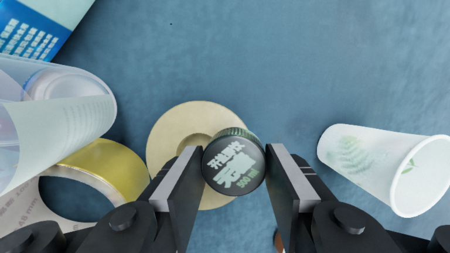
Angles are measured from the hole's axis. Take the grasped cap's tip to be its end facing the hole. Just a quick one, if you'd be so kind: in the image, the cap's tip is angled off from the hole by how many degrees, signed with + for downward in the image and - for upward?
-9.5°
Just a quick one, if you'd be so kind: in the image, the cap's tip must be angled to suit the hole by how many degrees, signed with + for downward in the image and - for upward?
+9.5°
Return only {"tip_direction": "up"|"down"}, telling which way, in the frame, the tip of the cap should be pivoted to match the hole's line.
{"tip_direction": "down"}
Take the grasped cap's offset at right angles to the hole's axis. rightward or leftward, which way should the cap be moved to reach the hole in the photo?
leftward
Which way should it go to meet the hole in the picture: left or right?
Left
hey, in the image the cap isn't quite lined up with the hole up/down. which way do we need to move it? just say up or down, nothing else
down
